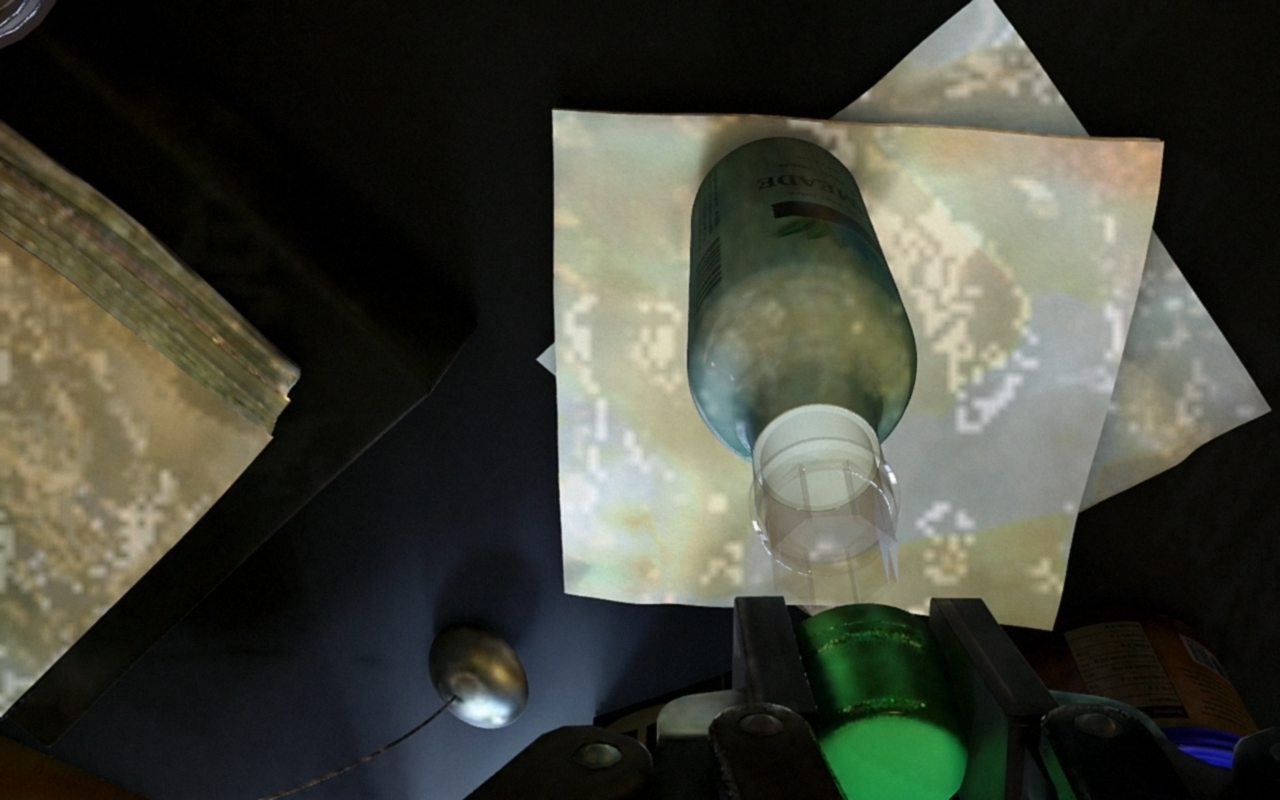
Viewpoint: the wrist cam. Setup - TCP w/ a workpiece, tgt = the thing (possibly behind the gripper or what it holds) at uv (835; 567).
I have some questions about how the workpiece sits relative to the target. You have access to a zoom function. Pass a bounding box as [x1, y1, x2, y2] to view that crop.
[660, 340, 1120, 800]
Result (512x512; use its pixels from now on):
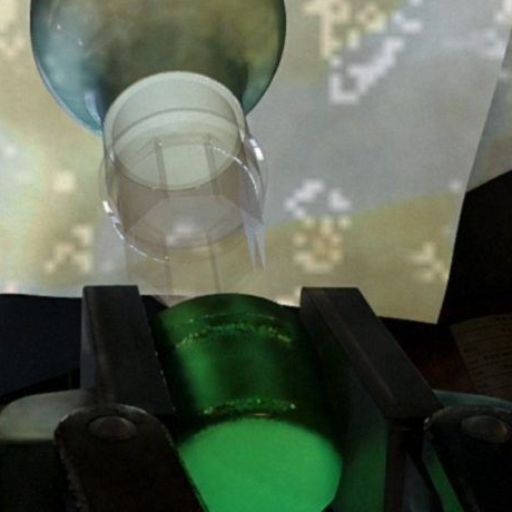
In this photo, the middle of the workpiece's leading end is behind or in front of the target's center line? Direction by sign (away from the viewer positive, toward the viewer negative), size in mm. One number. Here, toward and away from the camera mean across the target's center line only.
8
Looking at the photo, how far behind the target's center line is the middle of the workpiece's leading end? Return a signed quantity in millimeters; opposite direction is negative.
8
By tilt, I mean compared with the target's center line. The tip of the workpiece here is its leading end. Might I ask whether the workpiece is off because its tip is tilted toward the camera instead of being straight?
Yes
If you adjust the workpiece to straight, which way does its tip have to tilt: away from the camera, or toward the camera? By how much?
Away from the camera, 4 degrees
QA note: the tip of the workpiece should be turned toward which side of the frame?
Right
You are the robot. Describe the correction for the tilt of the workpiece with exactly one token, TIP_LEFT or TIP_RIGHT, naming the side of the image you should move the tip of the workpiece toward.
TIP_RIGHT
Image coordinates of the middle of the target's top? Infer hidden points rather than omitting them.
(195, 252)
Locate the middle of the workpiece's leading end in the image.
(217, 360)
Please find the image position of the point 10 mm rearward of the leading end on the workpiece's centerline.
(232, 419)
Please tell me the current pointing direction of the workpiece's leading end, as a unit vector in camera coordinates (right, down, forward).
[-0.02, -0.54, 0.84]
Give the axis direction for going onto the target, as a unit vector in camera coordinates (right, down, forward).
[0.05, -0.49, 0.87]
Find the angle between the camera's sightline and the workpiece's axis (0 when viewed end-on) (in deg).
47
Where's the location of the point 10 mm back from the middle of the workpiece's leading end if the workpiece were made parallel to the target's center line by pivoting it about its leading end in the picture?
(226, 416)
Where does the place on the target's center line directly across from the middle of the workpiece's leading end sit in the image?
(206, 318)
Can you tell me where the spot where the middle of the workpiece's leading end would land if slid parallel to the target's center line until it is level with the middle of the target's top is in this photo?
(206, 293)
